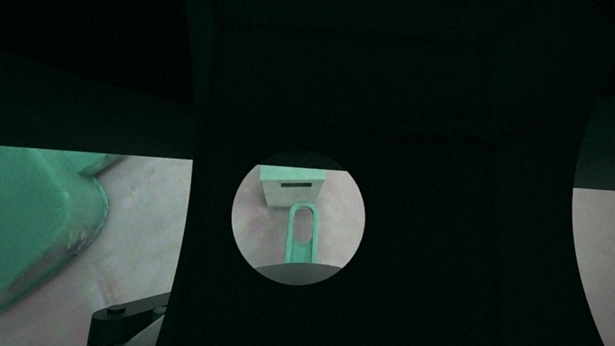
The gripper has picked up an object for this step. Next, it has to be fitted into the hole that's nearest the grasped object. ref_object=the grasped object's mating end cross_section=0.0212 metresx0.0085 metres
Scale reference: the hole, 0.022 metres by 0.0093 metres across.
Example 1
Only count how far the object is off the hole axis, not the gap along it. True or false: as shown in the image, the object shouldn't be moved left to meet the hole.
False

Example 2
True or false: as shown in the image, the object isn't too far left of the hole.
True

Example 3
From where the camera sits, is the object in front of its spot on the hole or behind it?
behind

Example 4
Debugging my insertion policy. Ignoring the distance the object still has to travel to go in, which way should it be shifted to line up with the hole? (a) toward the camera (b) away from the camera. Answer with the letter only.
a

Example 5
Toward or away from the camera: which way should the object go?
Toward the camera

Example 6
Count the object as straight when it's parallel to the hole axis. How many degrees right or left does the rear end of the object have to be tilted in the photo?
6° right.

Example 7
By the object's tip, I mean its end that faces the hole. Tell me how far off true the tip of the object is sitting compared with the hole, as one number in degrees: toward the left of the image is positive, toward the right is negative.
-6°

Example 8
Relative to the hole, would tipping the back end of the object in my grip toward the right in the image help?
Yes
